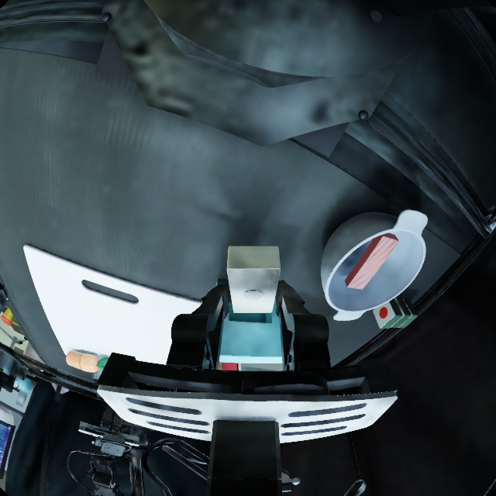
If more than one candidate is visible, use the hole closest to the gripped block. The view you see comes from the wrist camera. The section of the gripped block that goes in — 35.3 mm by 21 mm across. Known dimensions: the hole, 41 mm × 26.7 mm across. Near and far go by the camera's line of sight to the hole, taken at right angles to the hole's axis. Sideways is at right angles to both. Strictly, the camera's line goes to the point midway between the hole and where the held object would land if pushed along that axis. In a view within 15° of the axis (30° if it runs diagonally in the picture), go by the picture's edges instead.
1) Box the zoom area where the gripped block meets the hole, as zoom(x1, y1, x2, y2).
zoom(190, 230, 300, 340)
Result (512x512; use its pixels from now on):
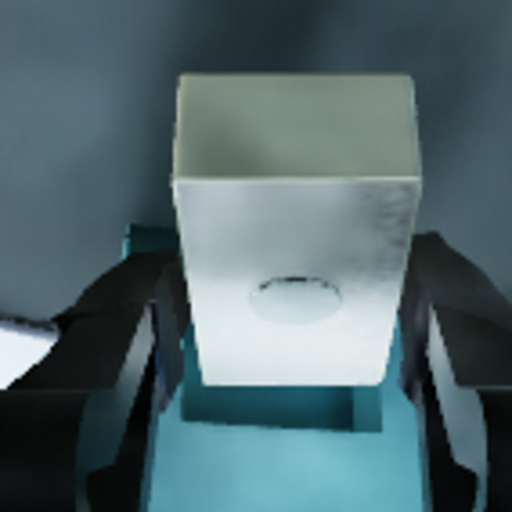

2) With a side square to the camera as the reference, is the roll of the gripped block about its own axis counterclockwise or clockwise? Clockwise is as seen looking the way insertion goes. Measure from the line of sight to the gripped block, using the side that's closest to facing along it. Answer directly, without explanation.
Counterclockwise

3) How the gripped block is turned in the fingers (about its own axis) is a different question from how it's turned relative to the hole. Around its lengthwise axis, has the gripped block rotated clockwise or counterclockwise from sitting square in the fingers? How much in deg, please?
0°

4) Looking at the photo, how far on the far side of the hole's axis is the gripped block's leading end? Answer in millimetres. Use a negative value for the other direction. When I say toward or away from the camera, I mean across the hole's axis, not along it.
3.3

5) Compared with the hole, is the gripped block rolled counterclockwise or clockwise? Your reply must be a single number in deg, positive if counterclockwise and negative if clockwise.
-1

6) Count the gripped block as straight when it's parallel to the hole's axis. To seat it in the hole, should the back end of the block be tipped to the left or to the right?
right

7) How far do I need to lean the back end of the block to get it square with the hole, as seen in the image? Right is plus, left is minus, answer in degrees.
11°
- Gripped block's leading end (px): [292, 339]
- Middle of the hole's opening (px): [282, 368]
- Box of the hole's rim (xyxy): [181, 302, 383, 433]
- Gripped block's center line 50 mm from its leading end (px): [296, 197]
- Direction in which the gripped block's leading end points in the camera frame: [0.00, 0.65, 0.76]
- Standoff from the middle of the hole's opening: 6.7 mm
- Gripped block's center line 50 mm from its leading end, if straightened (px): [360, 206]
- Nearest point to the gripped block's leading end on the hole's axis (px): [289, 354]
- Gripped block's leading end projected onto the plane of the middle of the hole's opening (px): [284, 353]
